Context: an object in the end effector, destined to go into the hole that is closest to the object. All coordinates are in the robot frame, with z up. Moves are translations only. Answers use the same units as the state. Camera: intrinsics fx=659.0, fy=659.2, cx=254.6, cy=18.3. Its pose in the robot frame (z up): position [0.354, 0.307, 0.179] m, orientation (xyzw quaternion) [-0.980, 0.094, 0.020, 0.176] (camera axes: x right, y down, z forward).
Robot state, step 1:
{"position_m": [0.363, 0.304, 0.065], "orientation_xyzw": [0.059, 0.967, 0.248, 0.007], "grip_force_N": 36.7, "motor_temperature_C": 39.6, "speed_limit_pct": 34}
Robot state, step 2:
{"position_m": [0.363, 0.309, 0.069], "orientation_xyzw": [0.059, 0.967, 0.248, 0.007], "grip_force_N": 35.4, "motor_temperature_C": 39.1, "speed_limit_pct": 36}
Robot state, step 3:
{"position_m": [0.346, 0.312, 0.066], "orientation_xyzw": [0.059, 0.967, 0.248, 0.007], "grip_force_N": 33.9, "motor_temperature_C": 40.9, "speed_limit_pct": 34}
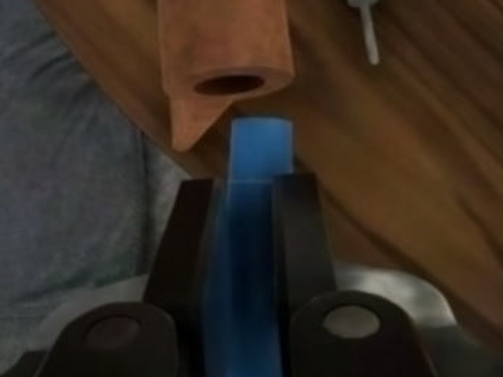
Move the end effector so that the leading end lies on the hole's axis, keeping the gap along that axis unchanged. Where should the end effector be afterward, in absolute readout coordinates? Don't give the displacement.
[0.341, 0.312, 0.063]

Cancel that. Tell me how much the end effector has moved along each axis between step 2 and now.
[-0.017, 0.003, -0.003]
